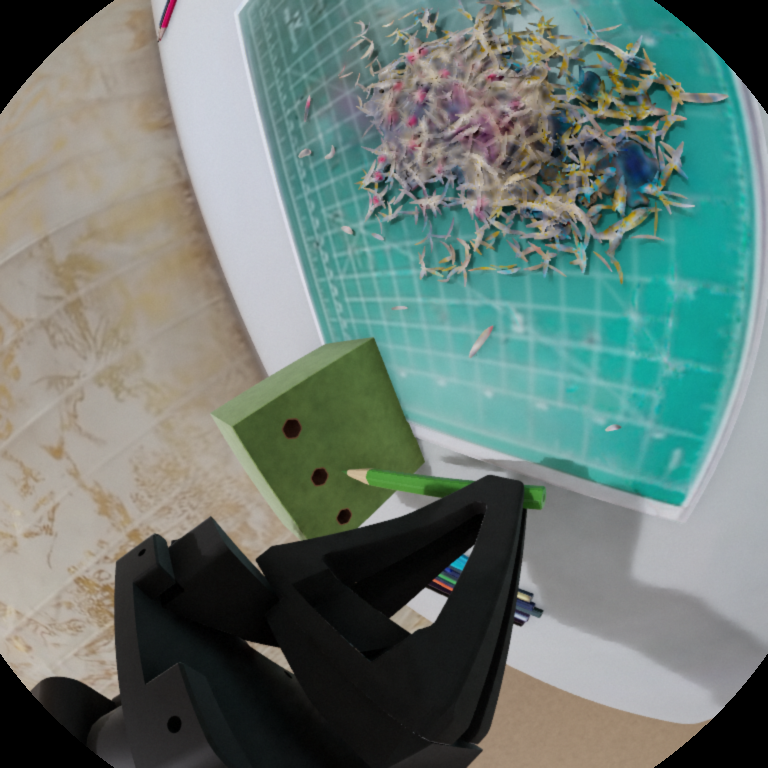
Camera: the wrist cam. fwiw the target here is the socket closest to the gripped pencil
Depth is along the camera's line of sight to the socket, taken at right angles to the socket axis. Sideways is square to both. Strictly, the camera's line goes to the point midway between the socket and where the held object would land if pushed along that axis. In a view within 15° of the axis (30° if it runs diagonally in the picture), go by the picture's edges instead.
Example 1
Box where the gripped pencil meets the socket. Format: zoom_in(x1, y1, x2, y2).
zoom_in(280, 410, 400, 530)
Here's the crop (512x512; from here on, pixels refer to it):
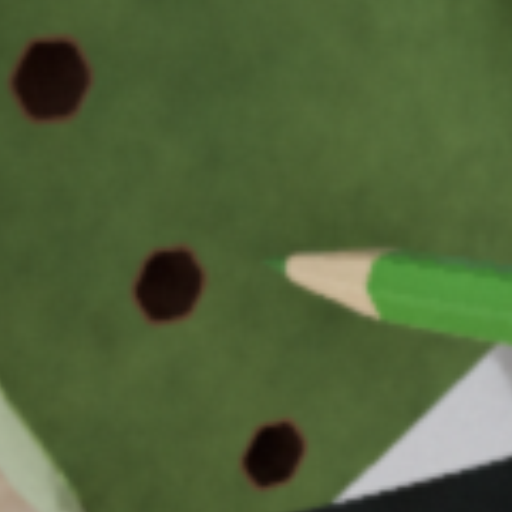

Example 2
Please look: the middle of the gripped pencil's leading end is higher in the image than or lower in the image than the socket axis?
Higher

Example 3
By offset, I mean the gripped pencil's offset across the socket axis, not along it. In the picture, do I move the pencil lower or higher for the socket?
Move it lower in the picture.

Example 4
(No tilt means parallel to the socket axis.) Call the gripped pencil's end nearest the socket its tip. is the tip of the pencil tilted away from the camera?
no

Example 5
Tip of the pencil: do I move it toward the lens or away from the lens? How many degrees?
Away from the lens, 4.1°

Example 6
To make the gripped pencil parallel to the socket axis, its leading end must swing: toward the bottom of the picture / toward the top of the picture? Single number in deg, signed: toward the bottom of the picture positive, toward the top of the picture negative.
-8.5

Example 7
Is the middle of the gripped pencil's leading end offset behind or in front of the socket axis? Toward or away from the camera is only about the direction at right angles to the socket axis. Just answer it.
Behind

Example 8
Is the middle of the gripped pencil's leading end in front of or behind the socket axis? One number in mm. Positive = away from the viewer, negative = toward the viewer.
+4.9
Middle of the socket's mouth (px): [169, 285]
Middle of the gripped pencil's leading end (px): [264, 261]
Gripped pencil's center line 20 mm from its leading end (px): [391, 284]
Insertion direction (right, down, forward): [-0.66, -0.03, 0.75]
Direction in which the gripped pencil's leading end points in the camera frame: [-0.75, 0.06, 0.65]
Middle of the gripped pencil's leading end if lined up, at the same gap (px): [205, 304]
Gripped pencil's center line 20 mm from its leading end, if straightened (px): [372, 306]
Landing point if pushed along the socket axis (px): [226, 244]
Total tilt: 9.5°
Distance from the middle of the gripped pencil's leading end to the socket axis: 8.8 mm
